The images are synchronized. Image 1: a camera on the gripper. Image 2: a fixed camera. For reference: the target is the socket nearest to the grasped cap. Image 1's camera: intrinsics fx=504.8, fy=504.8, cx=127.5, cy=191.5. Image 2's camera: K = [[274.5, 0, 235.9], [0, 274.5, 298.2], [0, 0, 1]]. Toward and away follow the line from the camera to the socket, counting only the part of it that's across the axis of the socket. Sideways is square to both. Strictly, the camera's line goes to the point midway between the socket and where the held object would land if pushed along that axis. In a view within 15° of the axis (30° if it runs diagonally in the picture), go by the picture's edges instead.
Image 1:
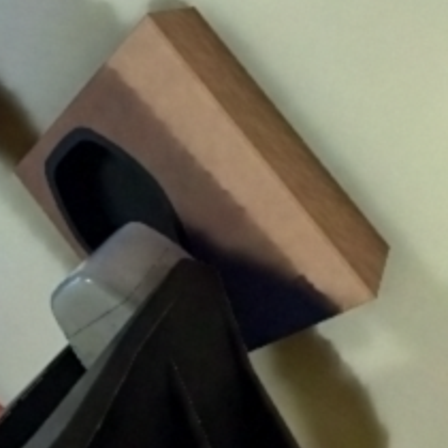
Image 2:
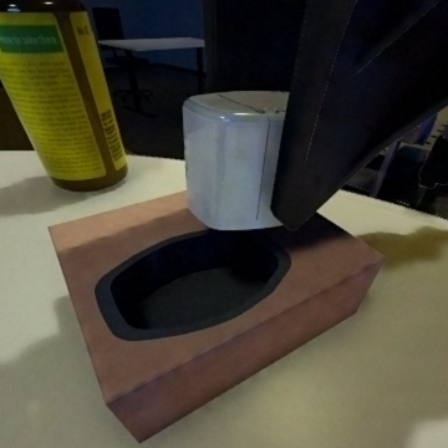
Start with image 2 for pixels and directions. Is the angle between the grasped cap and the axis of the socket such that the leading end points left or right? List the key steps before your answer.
Leading end at (258, 201)
20 mm back along its center line: (268, 131)
If it were straight, that would be at (264, 132)
The difference has a component of 4.1 px right
At about 3.7 px/mm, that's 4.1 / 3.7 = 1.1 mm
Its back end leans asin(1.1 / 20) = 3° that way, so its leading end points left
So: left
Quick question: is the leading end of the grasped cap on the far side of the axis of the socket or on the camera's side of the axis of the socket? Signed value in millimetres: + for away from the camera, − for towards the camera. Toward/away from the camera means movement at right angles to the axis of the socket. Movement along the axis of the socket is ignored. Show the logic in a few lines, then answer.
Image 2: leading end at (258, 201), socket at (199, 272)
Image 1: leading end at (168, 293), socket at (115, 216)
Let g be the gap along the axis, d the offset away from image 2's camera, and s the offset to the right in image 2
s ≈ 18.3 mm
In image 2 it looks 20.7 mm out along the axis: 0.74 g + 0.66 d - 0.1 s = 20.7
In image 1 it looks 0.6 mm out along the axis: 0.66 g - 0.66 d + 0.36 s = 0.6
Solving: g = 11.8 mm, d = 20.9 mm
So: 20.9
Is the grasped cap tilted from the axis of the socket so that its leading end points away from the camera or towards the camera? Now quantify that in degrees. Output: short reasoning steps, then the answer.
Leading end at (258, 201)
20 mm back along its center line: (268, 131)
If it were straight, that would be at (264, 132)
The difference has a component of 1.3 px away from the camera
At about 1.29 px/mm, that's 1.3 / 1.29 = 1.0 mm
Its back end leans asin(1.0 / 20) = 3° that way, so its leading end points towards the camera
So: 3° towards
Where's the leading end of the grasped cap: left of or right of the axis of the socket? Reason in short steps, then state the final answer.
Leading end at (258, 201), socket at (199, 272)
Gap along the axis ≈ 11.7 mm
Pushed straight in, it lands at (255, 232)
Its miss has a component of 55.9 px right
Scale that way ≈ 3.05 px/mm
Offset = 55.9 / 3.05 = 18.3 mm
So: right
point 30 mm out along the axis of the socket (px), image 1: (54, 259)
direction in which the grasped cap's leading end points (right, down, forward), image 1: [0.46, -0.39, 0.79]
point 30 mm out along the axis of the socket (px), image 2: (188, 171)
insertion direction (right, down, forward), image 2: [-0.02, 0.67, 0.74]
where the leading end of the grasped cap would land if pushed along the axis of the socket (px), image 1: (186, 273)
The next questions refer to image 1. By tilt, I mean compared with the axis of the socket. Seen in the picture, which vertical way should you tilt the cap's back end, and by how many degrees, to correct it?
Up, 4°
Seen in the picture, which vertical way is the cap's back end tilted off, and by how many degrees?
Down, 4°
